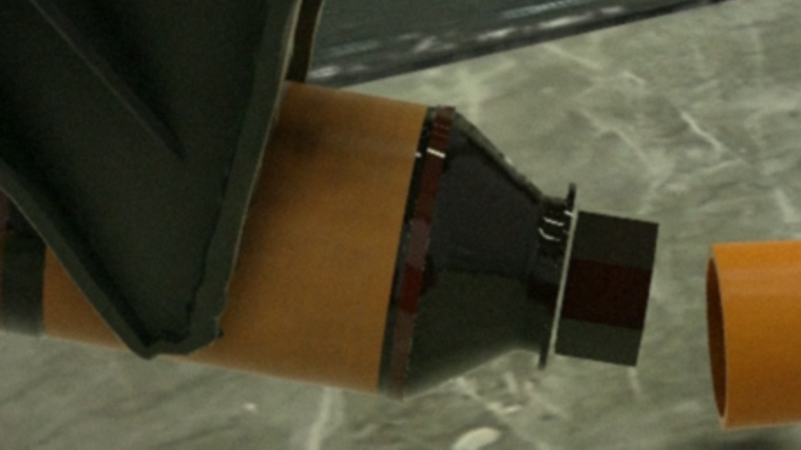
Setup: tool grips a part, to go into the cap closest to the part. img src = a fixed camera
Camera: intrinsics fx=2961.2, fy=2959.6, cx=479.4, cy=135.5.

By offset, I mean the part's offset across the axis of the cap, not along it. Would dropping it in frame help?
Yes
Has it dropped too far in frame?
No
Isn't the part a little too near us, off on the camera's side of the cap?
Yes
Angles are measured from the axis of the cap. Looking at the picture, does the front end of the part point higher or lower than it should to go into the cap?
lower
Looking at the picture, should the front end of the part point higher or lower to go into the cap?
higher
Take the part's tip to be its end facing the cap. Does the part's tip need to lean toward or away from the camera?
It needs to lean away from the camera.
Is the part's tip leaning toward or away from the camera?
It's leaning toward the camera.
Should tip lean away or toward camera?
away
